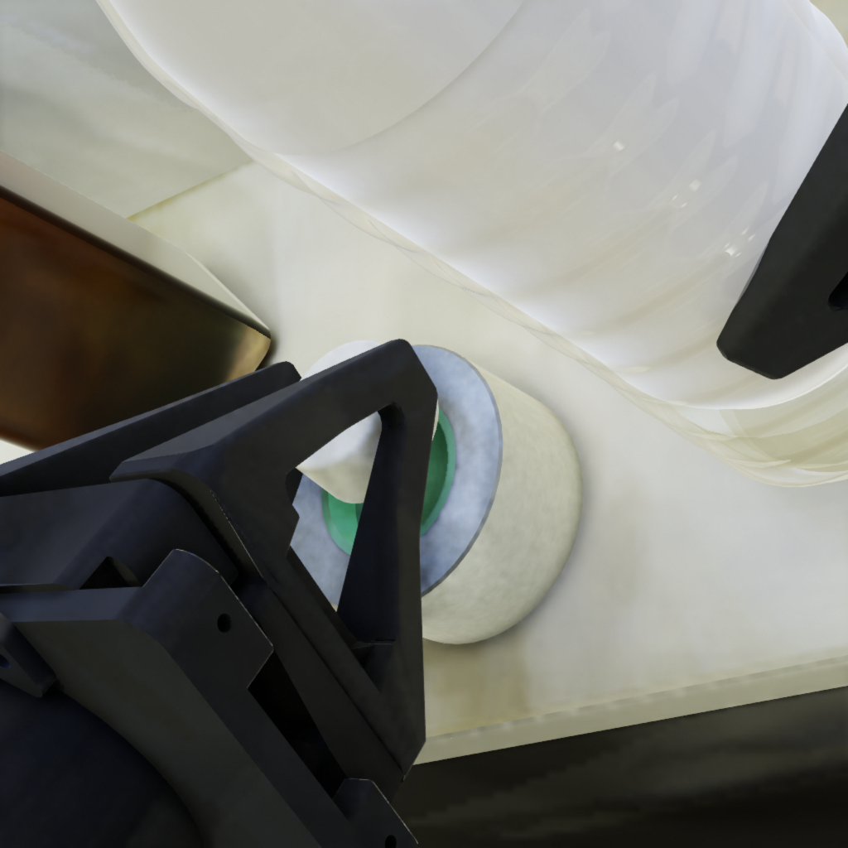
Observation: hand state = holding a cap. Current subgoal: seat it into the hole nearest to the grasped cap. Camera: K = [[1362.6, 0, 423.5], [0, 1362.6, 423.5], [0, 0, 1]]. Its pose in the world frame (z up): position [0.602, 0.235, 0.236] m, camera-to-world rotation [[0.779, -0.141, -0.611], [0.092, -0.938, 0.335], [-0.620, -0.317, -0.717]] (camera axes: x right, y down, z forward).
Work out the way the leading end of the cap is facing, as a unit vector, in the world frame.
[0.01, -0.19, -0.98]
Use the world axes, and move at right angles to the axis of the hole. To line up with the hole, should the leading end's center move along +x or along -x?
-x
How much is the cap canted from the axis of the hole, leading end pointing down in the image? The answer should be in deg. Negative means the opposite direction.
+10
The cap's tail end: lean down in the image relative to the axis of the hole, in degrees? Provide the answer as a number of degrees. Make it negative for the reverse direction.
-10
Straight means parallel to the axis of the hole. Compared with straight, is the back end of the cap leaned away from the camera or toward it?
Away from the camera
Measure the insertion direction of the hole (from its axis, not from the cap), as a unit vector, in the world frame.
[0.00, 0.00, -1.00]
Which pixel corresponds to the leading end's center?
(379, 437)
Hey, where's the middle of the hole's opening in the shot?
(386, 475)
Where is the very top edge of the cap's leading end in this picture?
(419, 376)
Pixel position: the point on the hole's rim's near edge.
(438, 500)
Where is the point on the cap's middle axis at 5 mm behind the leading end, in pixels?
(364, 426)
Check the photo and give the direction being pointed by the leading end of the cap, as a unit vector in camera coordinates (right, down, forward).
[0.60, 0.49, 0.63]
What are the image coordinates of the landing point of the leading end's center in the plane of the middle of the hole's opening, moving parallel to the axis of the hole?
(405, 450)
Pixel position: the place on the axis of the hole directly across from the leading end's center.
(360, 463)
